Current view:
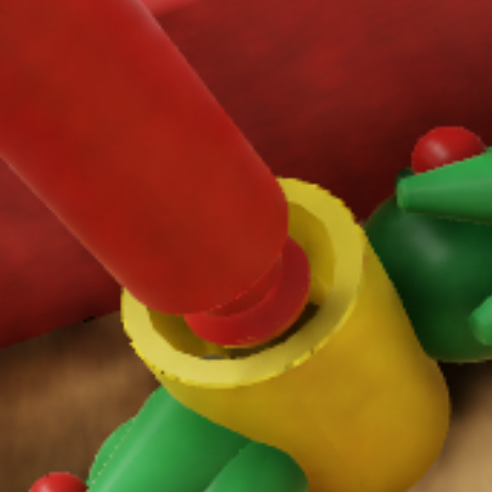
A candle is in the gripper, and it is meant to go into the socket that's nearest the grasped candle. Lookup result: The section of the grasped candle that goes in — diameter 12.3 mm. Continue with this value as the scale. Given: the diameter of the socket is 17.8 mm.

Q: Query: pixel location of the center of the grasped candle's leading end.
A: (252, 296)

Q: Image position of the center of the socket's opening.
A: (237, 276)

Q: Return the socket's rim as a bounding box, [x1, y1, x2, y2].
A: [145, 198, 335, 360]

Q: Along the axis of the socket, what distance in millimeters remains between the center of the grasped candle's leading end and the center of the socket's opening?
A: 2.4 mm

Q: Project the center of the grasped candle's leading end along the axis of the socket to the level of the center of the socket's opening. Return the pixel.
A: (262, 310)

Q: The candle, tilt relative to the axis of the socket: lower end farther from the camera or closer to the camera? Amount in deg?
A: Closer, 1°

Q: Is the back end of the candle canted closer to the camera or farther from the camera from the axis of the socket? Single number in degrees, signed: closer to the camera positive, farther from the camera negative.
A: -1

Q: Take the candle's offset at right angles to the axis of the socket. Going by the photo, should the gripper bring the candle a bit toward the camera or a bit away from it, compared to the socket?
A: A bit away from the camera, 5.0 mm.

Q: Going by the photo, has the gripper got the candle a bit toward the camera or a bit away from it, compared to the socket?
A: A bit toward the camera, 5.0 mm.
